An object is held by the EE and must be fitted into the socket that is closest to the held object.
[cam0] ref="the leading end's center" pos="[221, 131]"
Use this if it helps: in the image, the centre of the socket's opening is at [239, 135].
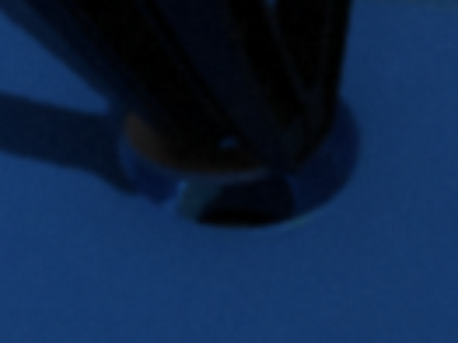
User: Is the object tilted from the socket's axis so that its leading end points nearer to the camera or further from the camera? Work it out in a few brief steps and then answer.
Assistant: If it were straight, the object would be seen about 46° from end-on
It's seen about 58° from end-on
Its top leans 58 - 46 = 12° further from the camera, so its leading end points nearer to the camera
Final answer: Nearer
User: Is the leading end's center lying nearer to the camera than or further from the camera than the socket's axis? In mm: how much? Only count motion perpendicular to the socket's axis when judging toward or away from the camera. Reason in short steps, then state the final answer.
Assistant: Leading end at [221, 131], socket at [239, 135]
Gap along the axis ≈ 5.6 mm
Pushed straight in, it lands at [221, 156]
Its miss has a component of 20.8 px nearer to the camera
Scale that way ≈ 4.24 px/mm
Offset = 20.8 / 4.24 = 4.9 mm
Final answer: 4.9 mm nearer
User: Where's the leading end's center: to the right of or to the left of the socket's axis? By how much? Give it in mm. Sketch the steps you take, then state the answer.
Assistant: Leading end at [221, 131], socket at [239, 135]
Gap along the axis ≈ 5.6 mm
Pushed straight in, it lands at [221, 156]
Its miss has a component of 17.8 px to the left
Scale that way ≈ 6.07 px/mm
Offset = 17.8 / 6.07 = 2.9 mm
Final answer: 2.9 mm left
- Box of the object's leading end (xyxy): [126, 86, 315, 185]
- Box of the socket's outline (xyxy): [120, 60, 358, 226]
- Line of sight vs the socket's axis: 46°
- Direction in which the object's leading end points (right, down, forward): [0.06, 0.93, 0.37]
